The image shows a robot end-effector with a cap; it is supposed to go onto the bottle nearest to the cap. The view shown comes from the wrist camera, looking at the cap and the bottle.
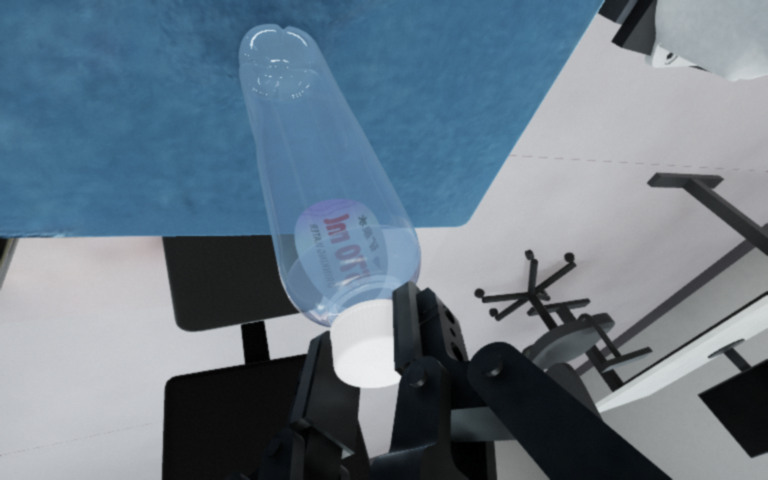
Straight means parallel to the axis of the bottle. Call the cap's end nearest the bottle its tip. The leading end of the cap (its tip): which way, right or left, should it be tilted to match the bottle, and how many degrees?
Left, 8°
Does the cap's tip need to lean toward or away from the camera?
It needs to lean toward the camera.
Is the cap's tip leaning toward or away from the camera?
It's leaning away from the camera.
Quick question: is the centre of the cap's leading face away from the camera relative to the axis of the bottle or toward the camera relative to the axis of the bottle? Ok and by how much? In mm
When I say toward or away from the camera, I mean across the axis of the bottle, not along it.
Toward, 2 mm
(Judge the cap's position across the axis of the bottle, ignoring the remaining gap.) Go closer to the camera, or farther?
Farther.
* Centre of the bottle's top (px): (369,308)
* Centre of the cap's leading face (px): (374,328)
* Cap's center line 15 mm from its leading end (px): (380,365)
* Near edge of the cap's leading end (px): (366,300)
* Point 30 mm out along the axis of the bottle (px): (395,384)
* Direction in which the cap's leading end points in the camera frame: [-0.16, -0.65, 0.75]
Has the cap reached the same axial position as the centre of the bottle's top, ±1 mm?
No
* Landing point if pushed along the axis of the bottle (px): (367,307)
